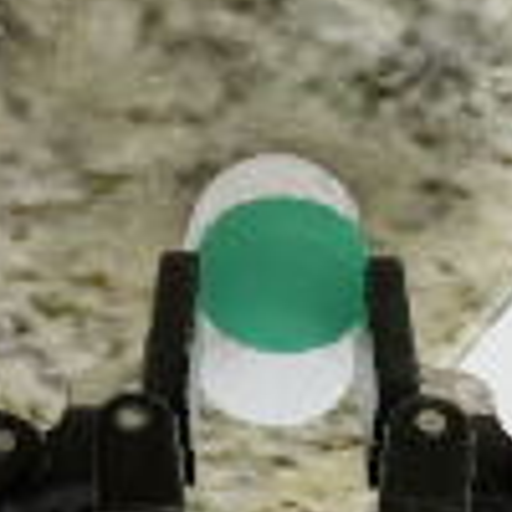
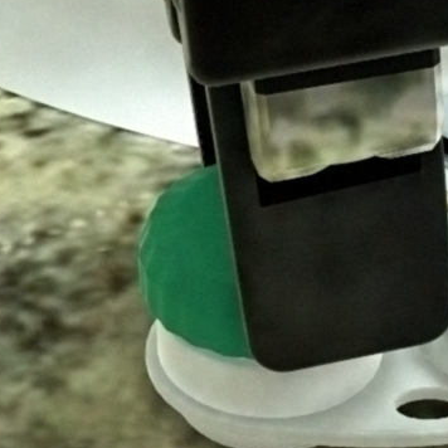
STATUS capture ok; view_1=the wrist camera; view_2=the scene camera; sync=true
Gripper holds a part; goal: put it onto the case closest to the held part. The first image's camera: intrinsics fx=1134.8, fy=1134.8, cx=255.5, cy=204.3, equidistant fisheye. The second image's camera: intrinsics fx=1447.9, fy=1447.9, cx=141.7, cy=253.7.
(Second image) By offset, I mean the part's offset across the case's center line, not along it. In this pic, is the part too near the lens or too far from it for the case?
Too far
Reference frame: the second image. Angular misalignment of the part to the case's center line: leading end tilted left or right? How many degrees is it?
1 deg right
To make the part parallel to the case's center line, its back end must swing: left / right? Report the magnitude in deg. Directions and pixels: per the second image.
1 deg right
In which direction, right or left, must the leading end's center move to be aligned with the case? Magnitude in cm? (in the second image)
0.06 cm left
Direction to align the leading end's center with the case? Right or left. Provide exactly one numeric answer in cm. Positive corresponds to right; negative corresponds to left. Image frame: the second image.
-0.06
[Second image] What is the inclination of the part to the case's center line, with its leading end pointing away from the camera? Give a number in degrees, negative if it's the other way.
-1
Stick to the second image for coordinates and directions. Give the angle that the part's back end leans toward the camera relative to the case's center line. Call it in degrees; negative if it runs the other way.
-1
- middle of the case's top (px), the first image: x=273, y=255
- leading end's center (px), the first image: x=284, y=263
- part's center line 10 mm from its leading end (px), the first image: x=280, y=303
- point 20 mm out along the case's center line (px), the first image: x=262, y=339
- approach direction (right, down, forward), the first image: [0.10, -0.66, 0.75]
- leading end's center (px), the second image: x=274, y=280
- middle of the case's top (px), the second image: x=269, y=295
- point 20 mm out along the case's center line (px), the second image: x=270, y=149
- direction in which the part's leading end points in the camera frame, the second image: [0.06, 0.83, 0.55]
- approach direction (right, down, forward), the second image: [0.04, 0.82, 0.57]
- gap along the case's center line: 0.07 cm
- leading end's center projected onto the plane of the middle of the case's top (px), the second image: x=274, y=284
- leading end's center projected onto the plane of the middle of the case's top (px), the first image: x=284, y=260
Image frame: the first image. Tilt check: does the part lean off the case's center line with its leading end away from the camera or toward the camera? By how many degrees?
1 deg away
